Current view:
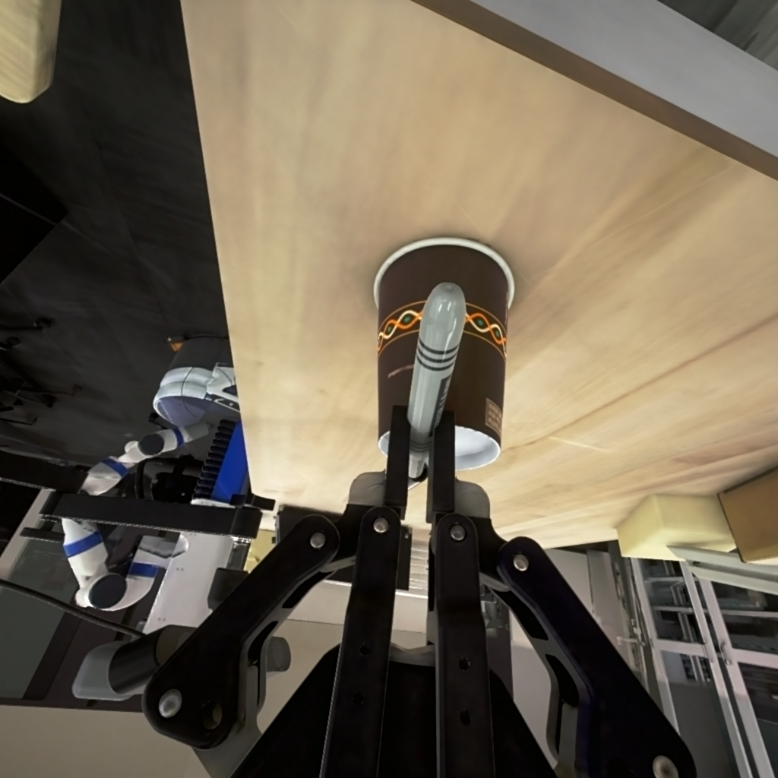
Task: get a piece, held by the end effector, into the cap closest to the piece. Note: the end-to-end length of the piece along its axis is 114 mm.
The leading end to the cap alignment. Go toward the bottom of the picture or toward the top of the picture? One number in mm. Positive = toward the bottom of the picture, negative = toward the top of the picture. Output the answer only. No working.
-3.1
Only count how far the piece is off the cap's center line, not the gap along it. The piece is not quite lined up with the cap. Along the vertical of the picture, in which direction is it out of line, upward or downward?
Downward
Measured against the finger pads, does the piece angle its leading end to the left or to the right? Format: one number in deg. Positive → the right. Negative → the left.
0
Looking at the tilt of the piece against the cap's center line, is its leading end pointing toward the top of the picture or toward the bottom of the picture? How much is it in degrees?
Down, 4 degrees
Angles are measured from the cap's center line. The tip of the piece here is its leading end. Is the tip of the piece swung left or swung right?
It's swung right.
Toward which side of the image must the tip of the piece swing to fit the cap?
Left
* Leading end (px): (413, 469)
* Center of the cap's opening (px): (418, 469)
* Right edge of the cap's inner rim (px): (427, 470)
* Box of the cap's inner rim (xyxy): [409, 460, 426, 479]
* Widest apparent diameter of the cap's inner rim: 20 px
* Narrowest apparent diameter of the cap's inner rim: 17 px
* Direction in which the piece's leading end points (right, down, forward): [-0.01, 0.55, 0.84]
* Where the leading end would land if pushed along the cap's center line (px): (406, 474)
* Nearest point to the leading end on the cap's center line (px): (425, 464)
